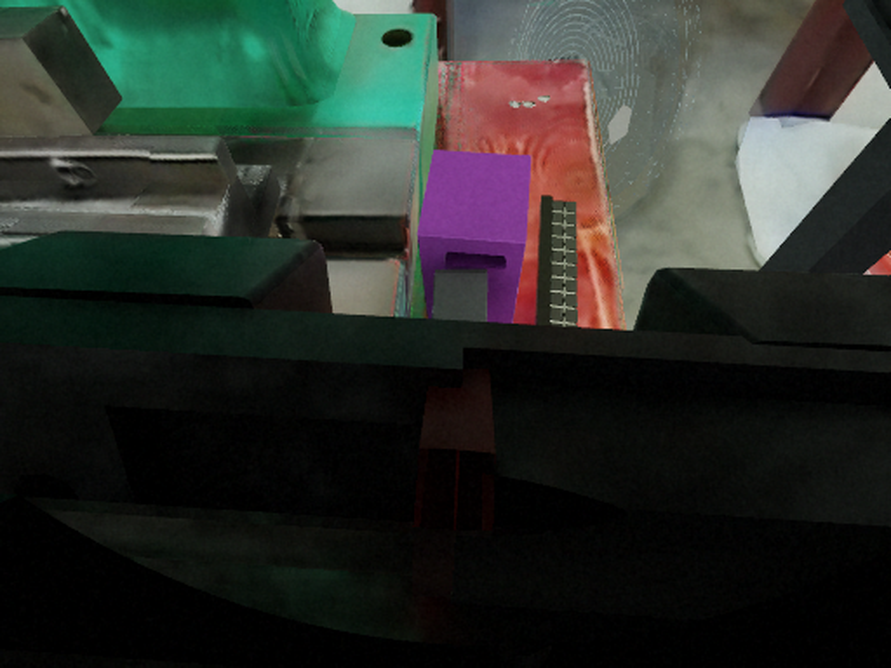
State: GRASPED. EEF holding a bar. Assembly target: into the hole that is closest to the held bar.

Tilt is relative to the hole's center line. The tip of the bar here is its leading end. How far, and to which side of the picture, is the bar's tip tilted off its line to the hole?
5.3° to the left
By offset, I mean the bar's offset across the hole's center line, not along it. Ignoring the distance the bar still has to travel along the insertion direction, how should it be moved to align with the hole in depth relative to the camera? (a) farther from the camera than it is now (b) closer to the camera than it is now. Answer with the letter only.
b
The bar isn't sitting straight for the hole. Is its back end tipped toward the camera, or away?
Away
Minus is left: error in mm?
-4.0 mm
